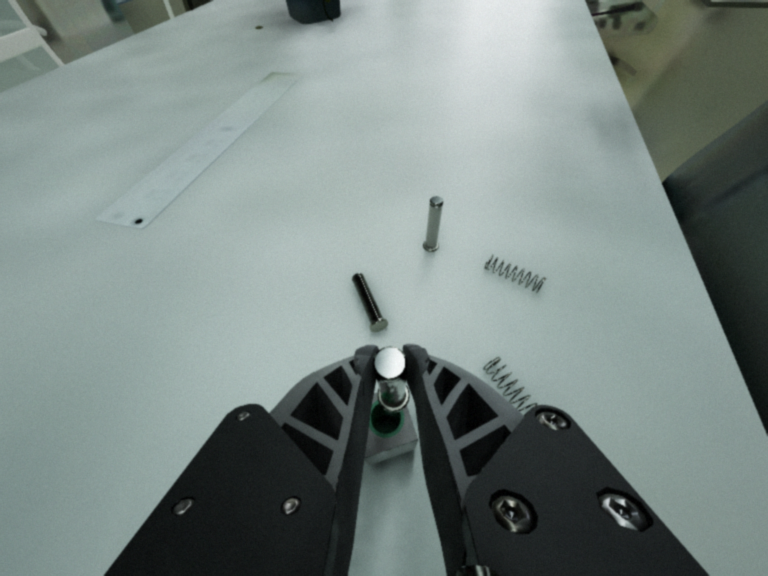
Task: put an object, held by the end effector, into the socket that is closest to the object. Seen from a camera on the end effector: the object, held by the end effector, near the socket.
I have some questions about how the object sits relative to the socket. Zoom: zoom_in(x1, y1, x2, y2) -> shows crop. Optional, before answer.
zoom_in(330, 330, 490, 490)
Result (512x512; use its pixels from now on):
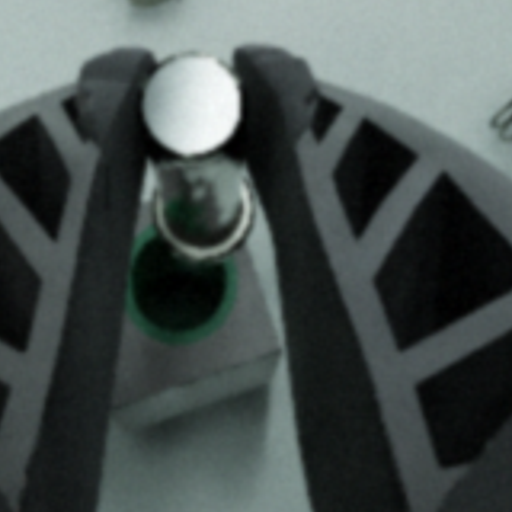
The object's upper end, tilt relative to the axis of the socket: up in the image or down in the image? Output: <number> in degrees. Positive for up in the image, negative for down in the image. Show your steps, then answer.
Leading end at [203, 209]
50 mm back along its center line: [193, 124]
If it were straight, that would be at [197, 86]
The difference has a component of 37.9 px down in the image
At about 8.42 px/mm, that's 37.9 / 8.42 = 4.5 mm
Its upper end leans asin(4.5 / 50) = 5° that way, so its leading end points up in the image
=> -5
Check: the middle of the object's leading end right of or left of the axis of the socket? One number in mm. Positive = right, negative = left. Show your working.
Leading end at [203, 209], socket at [178, 279]
Gap along the axis ≈ 31.7 mm
Pushed straight in, it lands at [205, 257]
Its miss has a component of 27.4 px right
Scale that way ≈ 5.41 px/mm
Offset = 27.4 / 5.41 = 5.1 mm
=> 5.1
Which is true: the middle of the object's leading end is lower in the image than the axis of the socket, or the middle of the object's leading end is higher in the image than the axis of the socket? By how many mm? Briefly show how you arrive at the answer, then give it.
Leading end at [203, 209], socket at [178, 279]
Gap along the axis ≈ 31.7 mm
Pushed straight in, it lands at [205, 257]
Its miss has a component of 20.8 px up in the image
Scale that way ≈ 5.75 px/mm
Offset = 20.8 / 5.75 = 3.6 mm
=> 3.6 mm higher
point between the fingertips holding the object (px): [196, 103]
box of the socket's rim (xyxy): [130, 229, 226, 331]
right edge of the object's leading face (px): [255, 208]
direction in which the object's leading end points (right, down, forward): [0.05, 0.50, 0.86]
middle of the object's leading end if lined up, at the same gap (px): [171, 233]
